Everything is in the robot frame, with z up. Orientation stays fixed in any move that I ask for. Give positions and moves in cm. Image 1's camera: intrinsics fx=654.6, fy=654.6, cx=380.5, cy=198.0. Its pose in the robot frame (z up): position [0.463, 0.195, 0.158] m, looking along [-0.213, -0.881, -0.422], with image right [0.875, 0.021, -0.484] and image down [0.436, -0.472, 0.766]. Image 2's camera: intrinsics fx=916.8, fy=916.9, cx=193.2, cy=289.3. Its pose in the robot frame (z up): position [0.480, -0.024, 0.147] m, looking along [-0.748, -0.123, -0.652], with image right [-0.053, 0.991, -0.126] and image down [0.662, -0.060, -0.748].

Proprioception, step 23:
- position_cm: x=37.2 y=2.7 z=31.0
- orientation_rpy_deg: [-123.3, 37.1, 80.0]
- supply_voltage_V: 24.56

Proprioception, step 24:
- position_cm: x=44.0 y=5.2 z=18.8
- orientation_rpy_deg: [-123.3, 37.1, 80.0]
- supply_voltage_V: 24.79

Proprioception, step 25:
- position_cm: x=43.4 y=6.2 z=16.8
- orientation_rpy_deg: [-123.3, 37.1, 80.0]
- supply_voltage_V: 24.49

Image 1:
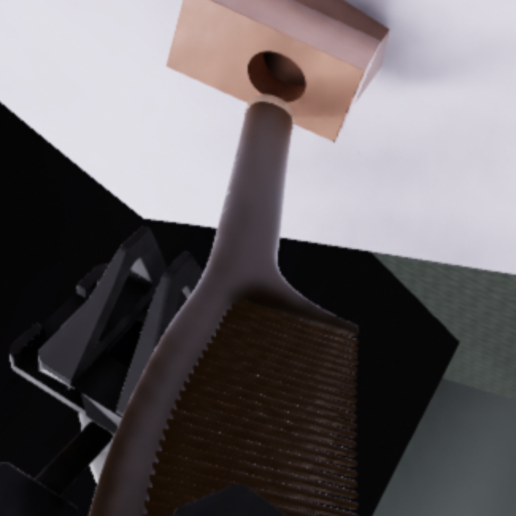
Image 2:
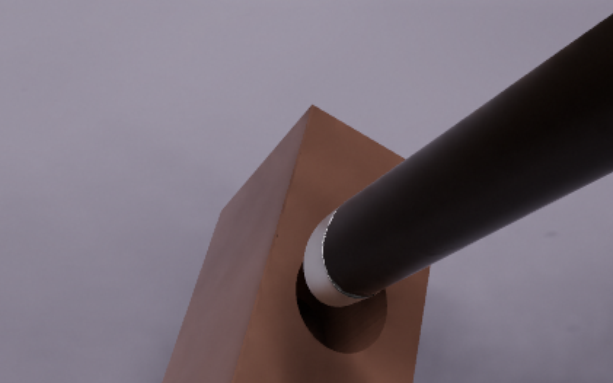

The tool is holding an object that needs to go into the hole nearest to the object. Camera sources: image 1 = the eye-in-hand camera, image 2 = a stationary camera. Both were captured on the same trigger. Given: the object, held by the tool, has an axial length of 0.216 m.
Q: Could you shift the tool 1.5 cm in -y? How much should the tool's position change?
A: x=0.0 y=-1.5 z=0.0
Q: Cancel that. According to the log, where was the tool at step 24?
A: x=44.0 y=5.2 z=18.8
